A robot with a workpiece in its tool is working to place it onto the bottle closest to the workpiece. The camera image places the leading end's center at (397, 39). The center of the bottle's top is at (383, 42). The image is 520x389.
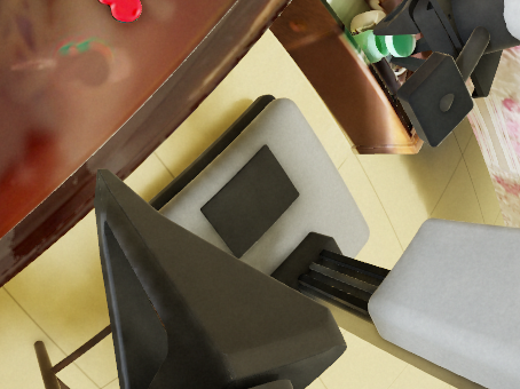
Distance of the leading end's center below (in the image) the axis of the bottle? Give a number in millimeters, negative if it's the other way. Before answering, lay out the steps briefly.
Leading end at (397, 39), bottle at (383, 42)
Gap along the axis ≈ 17.6 mm
Pushed straight on, it lands at (384, 44)
Its miss has a component of 1.7 px down in the image
Scale that way ≈ 1.13 px/mm
Offset = 1.7 / 1.13 = 1.5 mm
Answer: 1.5
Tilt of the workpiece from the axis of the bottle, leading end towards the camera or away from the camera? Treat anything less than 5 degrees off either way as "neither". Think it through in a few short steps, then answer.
Leading end at (397, 39)
10 mm back along its center line: (403, 39)
If it were straight, that would be at (405, 37)
The difference has a component of 1.7 px towards the camera
At about 0.63 px/mm, that's 1.7 / 0.63 = 2.7 mm
Its back end leans asin(2.7 / 10) = 16° that way, so its leading end points away from the camera
Answer: away
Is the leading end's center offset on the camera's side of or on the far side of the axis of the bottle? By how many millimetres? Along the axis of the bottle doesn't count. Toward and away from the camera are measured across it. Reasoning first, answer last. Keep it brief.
Leading end at (397, 39), bottle at (383, 42)
Gap along the axis ≈ 17.6 mm
Pushed straight on, it lands at (384, 44)
Its miss has a component of 0.5 px away from the camera
Scale that way ≈ 0.64 px/mm
Offset = 0.5 / 0.64 = 0.8 mm
Answer: far side, 0.8 mm
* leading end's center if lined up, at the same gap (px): (396, 38)
